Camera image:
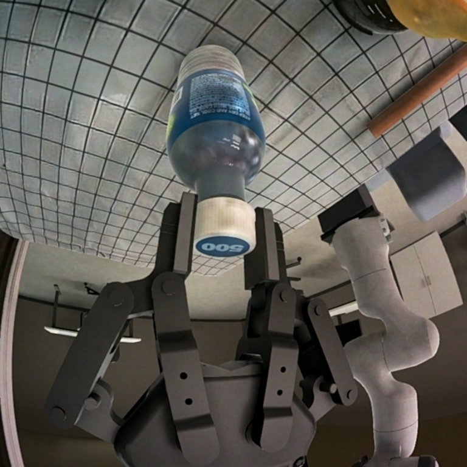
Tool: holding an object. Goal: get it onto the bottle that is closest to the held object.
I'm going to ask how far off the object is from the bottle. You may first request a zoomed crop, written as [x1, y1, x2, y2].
[170, 150, 280, 260]
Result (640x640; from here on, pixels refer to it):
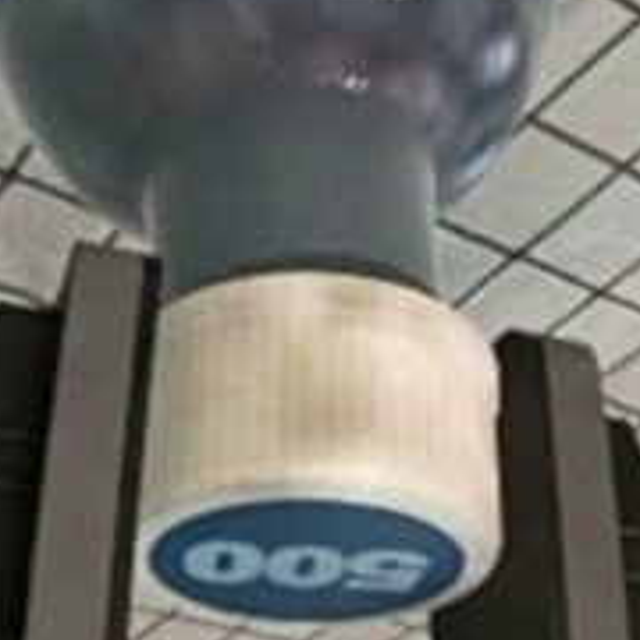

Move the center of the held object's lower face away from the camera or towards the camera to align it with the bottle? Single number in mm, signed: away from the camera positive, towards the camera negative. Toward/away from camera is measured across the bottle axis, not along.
-0.2

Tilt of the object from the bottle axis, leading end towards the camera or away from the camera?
Towards

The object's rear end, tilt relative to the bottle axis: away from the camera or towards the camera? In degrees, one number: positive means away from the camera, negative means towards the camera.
3

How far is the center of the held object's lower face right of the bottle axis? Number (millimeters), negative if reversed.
0.3

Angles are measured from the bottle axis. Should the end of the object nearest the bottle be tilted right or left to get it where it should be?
left

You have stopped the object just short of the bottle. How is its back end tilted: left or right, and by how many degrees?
Left, 5°

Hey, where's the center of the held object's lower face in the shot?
(308, 378)

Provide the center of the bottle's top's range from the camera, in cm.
11.5 cm

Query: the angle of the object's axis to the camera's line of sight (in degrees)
59

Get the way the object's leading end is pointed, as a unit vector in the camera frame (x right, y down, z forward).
[-0.01, -0.90, 0.44]

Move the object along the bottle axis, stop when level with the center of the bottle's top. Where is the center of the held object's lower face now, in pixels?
(305, 347)

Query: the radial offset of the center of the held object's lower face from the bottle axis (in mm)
0.4
